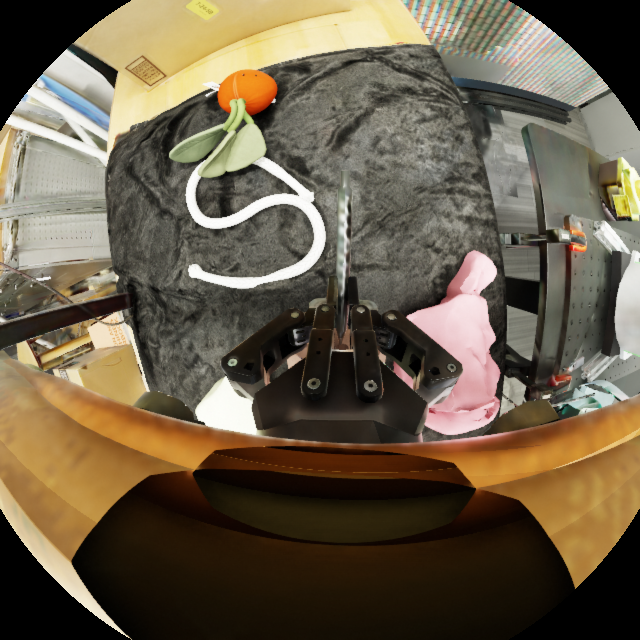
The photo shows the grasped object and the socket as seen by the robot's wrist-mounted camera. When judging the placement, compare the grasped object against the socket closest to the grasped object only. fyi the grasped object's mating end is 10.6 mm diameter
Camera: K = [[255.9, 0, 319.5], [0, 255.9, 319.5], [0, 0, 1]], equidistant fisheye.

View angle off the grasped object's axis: 49°
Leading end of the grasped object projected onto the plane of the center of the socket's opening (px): [340, 346]
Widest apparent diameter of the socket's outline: 13 px
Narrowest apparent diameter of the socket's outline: 9 px
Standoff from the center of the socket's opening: 2.8 mm
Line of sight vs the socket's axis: 48°
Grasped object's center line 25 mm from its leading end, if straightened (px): [340, 321]
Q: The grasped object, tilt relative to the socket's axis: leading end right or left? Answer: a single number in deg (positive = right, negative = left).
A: -1
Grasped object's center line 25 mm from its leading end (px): [341, 321]
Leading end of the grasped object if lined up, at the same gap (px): [342, 345]
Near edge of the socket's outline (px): [341, 352]
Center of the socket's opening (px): [342, 348]
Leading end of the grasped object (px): [340, 344]
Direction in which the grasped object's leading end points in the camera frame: [0.01, 0.81, 0.59]
